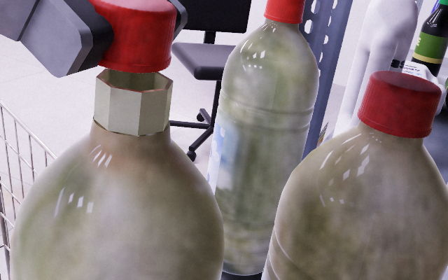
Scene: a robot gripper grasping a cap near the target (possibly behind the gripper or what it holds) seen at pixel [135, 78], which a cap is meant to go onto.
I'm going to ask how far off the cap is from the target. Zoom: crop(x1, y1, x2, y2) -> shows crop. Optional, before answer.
crop(60, 0, 230, 170)
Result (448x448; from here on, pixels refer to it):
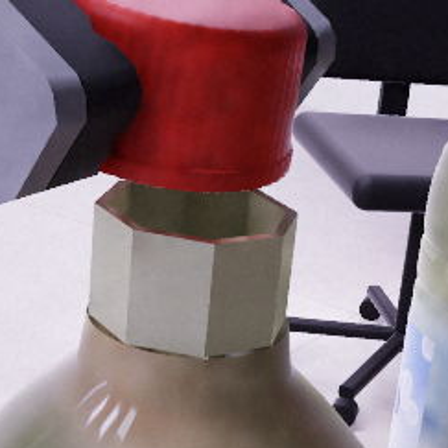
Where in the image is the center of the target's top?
(198,207)
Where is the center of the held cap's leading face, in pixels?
(168,145)
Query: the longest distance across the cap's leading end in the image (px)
251 px
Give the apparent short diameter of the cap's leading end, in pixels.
82 px
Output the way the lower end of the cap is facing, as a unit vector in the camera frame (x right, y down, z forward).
[-0.22, 0.87, 0.45]
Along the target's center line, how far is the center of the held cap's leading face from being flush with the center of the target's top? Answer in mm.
6.1 mm
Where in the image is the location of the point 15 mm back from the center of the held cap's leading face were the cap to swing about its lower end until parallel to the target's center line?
(177,25)
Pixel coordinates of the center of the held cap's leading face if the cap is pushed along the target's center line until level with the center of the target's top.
(165,190)
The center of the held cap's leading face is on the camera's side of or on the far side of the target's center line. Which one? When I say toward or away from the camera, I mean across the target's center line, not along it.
Far side
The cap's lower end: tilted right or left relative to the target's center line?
Left
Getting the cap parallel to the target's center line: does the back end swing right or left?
Left
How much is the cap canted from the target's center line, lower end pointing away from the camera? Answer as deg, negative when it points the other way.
3.2
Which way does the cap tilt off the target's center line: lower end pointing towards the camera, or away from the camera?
Away
